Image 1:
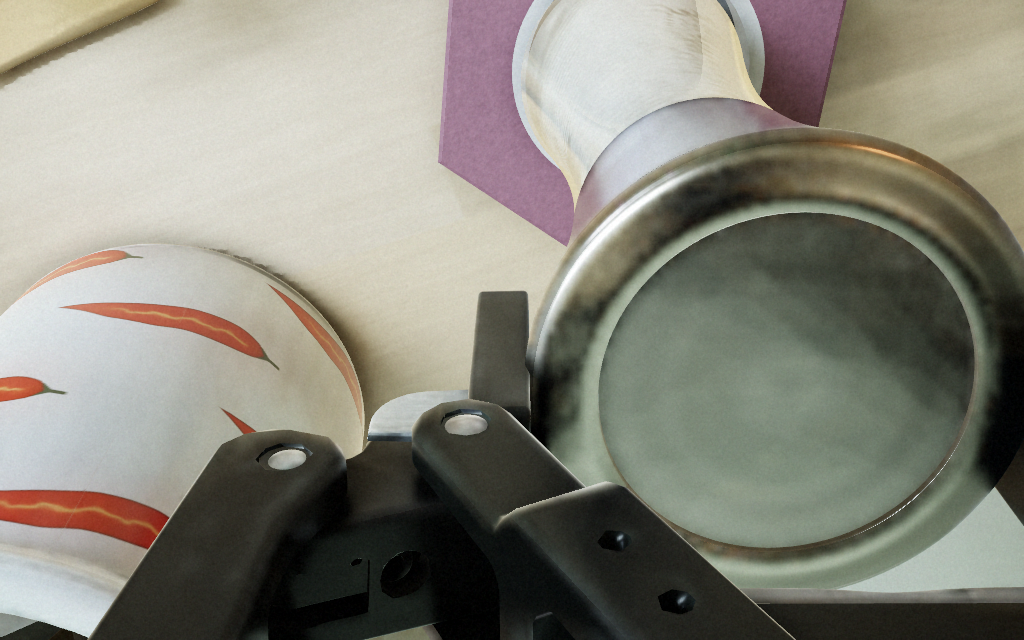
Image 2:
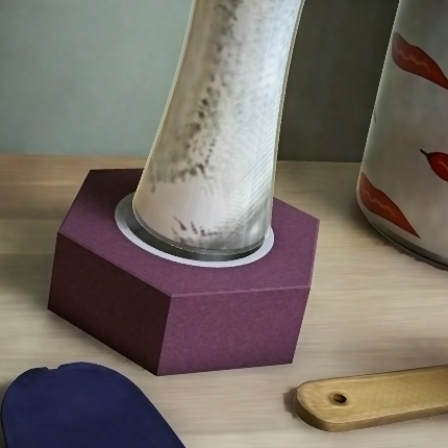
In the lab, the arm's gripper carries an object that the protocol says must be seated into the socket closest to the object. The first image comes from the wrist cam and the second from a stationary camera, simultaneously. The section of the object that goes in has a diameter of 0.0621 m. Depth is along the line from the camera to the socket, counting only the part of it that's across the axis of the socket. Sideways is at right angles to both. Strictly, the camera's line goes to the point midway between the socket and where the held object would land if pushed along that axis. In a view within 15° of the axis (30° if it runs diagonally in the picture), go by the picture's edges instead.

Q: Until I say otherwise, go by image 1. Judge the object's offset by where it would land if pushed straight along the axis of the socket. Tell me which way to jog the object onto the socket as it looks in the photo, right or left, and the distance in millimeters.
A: Right, 2.5 millimeters
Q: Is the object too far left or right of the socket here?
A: left
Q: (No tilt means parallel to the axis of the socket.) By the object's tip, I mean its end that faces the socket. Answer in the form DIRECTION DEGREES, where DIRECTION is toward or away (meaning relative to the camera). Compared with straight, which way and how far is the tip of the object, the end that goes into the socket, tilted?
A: away 3
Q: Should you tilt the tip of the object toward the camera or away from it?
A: toward
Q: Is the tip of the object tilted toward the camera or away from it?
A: away
